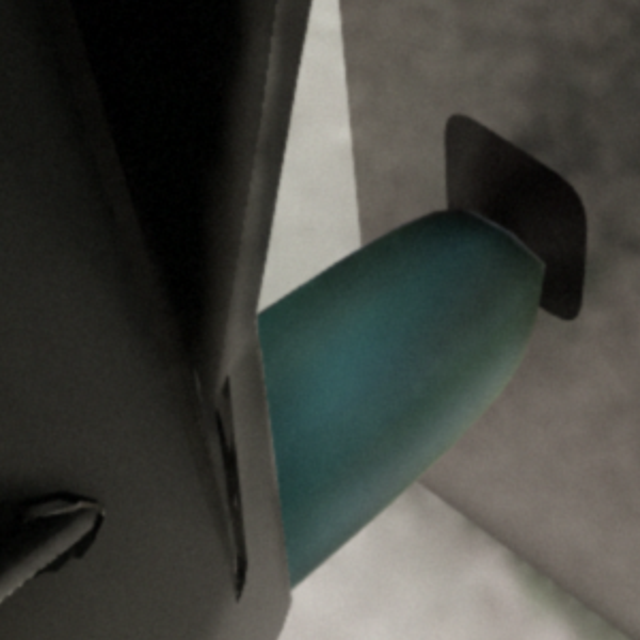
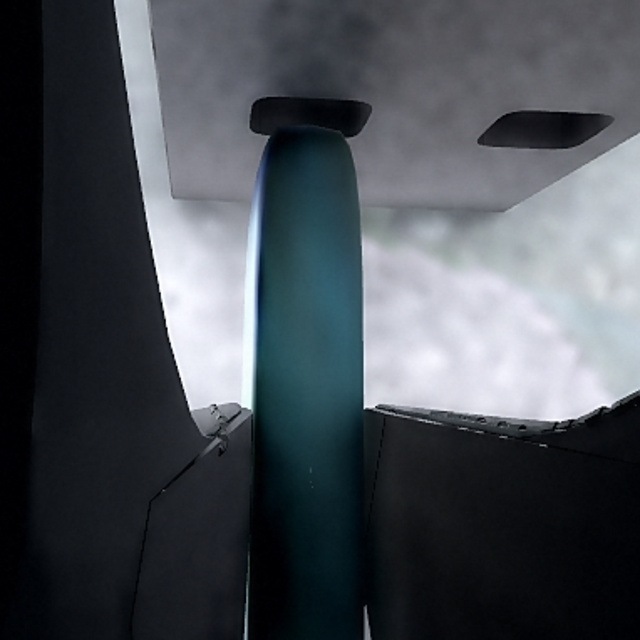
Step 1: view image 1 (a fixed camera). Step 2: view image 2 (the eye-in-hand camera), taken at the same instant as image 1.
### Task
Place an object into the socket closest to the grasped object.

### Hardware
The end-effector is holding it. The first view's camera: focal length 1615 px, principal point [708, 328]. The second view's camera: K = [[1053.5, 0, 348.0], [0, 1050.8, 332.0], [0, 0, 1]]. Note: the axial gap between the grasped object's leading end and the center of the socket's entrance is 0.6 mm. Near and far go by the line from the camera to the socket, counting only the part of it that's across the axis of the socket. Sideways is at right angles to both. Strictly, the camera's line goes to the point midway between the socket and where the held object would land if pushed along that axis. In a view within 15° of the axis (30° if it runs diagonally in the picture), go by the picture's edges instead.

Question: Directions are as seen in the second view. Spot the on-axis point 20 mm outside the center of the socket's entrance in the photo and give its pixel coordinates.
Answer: [305, 289]
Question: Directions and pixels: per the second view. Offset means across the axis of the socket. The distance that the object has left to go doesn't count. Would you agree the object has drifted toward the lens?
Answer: No
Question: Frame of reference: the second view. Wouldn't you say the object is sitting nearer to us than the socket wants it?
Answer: No
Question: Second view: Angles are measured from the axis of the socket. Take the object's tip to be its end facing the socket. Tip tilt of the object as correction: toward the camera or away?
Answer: As correction, the tip should be tilted 10° toward the camera.
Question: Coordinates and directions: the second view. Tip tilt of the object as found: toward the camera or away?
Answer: As found, the tip is tilted 10° away from the camera.
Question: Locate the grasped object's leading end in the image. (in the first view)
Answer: [507, 271]
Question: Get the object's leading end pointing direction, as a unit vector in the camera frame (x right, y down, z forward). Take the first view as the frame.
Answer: [0.56, -0.52, 0.64]
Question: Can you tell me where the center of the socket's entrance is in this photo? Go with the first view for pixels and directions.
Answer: [514, 221]
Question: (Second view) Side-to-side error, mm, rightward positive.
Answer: -0.6 mm
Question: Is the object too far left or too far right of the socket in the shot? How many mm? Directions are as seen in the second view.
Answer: Left, 0.6 mm
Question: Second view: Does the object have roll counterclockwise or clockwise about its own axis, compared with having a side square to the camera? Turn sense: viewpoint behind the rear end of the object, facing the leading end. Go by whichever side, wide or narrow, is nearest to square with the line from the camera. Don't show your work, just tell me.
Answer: clockwise
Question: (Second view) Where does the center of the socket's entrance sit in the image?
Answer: [308, 119]
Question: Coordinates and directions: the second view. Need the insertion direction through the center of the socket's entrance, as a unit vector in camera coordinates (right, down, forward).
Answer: [0.01, -1.00, 0.06]
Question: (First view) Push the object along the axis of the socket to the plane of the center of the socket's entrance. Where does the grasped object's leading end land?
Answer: [512, 266]
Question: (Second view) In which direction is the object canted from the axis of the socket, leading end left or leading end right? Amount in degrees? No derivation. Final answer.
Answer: 0°
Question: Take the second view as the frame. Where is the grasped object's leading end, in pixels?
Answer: [303, 136]
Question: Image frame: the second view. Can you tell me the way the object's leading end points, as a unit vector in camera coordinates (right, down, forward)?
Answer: [0.00, -0.97, 0.23]
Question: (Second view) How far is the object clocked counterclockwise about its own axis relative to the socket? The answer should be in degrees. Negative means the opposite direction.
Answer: -4
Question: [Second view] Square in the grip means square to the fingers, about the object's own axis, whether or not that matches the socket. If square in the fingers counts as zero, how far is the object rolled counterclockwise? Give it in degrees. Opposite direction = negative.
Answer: -6
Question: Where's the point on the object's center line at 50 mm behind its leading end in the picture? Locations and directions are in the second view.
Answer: [298, 552]
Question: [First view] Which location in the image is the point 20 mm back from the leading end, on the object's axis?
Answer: [327, 412]
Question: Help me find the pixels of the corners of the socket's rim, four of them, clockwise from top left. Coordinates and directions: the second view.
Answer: [254, 94], [379, 101], [355, 140], [246, 134]
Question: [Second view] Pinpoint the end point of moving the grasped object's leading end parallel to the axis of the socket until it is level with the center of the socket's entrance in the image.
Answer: [303, 131]
